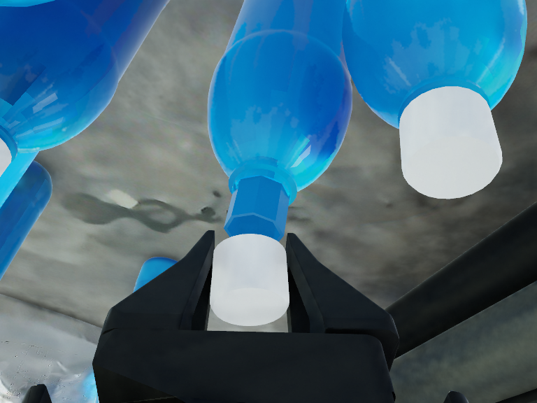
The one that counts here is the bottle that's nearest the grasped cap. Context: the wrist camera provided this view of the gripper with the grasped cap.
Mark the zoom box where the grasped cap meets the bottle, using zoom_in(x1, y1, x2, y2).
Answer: zoom_in(170, 190, 310, 330)
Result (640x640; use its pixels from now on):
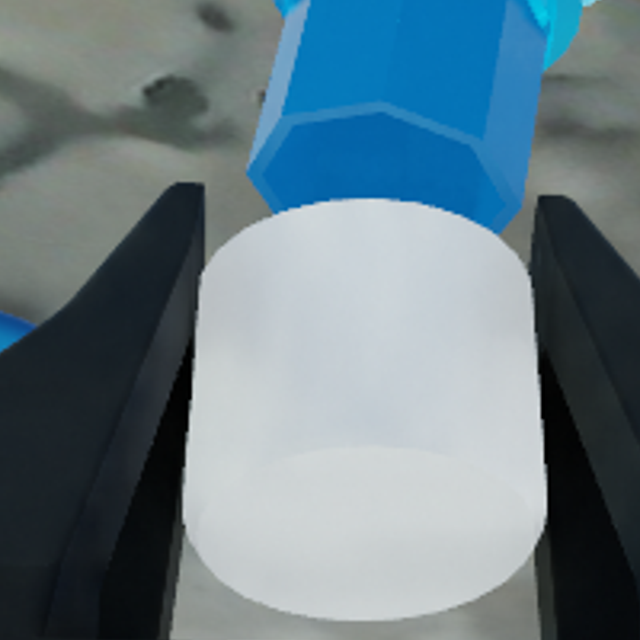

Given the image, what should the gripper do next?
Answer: Tilt the grasped cap's back end 10° to the left and 3° further from the camera, pivoting on its leading end. Shift the grasped cap 6.5 mm nearer to the camera. Then slide it straight on.
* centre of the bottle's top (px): (382, 190)
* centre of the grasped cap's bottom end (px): (364, 304)
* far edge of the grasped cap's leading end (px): (346, 399)
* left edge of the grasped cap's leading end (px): (195, 294)
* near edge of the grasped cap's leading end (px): (384, 199)
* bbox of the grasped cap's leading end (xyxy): [194, 198, 532, 399]
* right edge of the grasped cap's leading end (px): (530, 315)
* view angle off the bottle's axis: 53°
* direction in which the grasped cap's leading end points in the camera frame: [-0.03, -0.73, 0.68]

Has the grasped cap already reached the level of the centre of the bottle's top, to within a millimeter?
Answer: no
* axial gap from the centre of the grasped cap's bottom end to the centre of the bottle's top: 8.3 mm
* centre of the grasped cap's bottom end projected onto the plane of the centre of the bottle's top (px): (379, 231)
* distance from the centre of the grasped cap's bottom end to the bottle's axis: 6.5 mm
